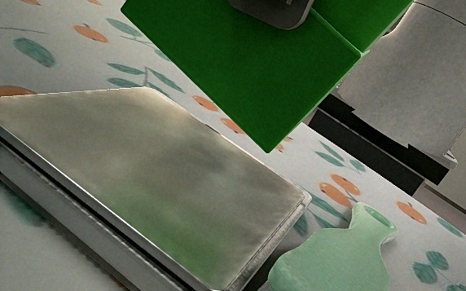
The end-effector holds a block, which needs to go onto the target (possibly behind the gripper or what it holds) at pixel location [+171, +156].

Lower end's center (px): (228, 73)
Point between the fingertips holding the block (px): (289, 17)
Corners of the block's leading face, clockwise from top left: (117, 9), (202, 19), (305, 118), (267, 155)
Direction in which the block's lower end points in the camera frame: [-0.64, 0.69, 0.33]
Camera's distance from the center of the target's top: 17.2 cm
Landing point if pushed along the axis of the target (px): (181, 162)
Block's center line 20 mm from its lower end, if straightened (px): (253, 24)
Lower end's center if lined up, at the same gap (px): (217, 66)

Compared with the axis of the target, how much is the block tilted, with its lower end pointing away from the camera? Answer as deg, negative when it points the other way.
+4

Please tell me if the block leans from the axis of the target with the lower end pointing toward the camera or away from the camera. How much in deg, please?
Away, 4 degrees

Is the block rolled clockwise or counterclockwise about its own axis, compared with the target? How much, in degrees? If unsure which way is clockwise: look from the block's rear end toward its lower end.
Counterclockwise, 4 degrees

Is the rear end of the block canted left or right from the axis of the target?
Right

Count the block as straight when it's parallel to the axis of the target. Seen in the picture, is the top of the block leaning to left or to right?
right

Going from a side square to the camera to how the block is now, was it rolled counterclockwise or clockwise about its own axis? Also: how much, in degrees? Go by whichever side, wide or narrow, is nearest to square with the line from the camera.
Clockwise, 13 degrees

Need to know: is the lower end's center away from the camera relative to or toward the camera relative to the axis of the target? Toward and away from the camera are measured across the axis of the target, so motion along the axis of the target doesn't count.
Toward

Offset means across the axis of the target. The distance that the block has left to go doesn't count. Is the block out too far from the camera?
No
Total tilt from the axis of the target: 12 degrees
